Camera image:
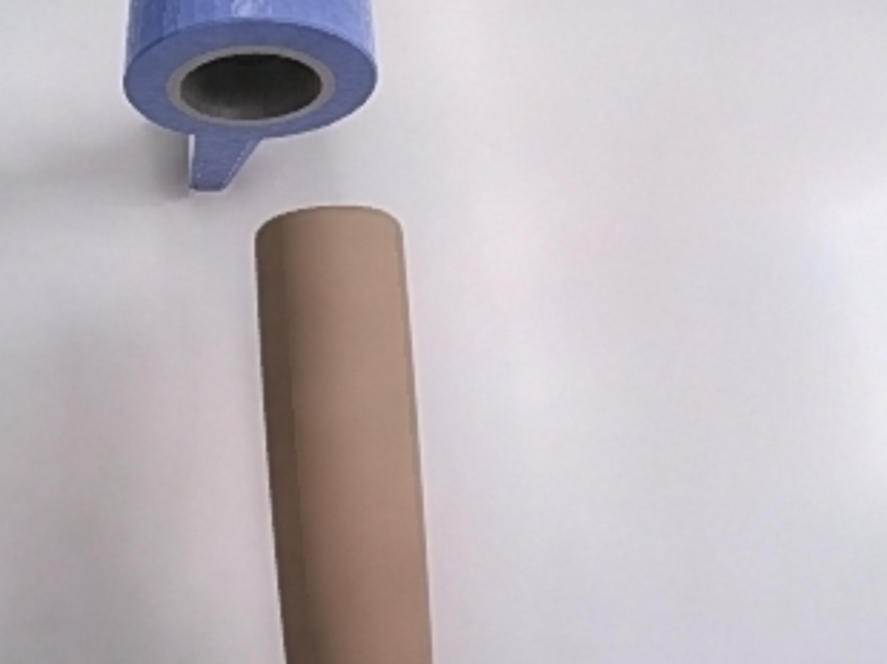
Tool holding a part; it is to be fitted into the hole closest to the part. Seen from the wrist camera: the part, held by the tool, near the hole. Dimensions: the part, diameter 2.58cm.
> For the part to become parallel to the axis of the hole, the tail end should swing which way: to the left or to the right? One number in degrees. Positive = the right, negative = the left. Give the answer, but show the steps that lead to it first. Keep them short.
Leading end at (327, 221)
50 mm back along its center line: (347, 511)
If it were straight, that would be at (348, 512)
The difference has a component of 0.3 px to the left
At about 5.93 px/mm, that's 0.3 / 5.93 = 0.1 mm
Its tail end leans asin(0.1 / 50) = 0° that way
Final answer: 0

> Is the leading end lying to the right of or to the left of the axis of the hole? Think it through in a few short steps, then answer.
Leading end at (327, 221), hole at (250, 89)
Gap along the axis ≈ 27.0 mm
Pushed straight in, it lands at (319, 85)
Its miss has a component of 68.5 px to the right
Scale that way ≈ 5.34 px/mm
Offset = 68.5 / 5.34 = 12.8 mm
Final answer: right

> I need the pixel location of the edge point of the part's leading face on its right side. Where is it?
(398, 218)

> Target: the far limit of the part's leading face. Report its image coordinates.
(325, 238)

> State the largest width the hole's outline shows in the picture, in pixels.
144

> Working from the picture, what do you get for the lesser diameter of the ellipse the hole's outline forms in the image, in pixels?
67

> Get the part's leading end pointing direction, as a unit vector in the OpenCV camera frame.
[-0.07, -0.99, 0.12]

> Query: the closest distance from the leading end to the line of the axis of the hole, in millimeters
12.8
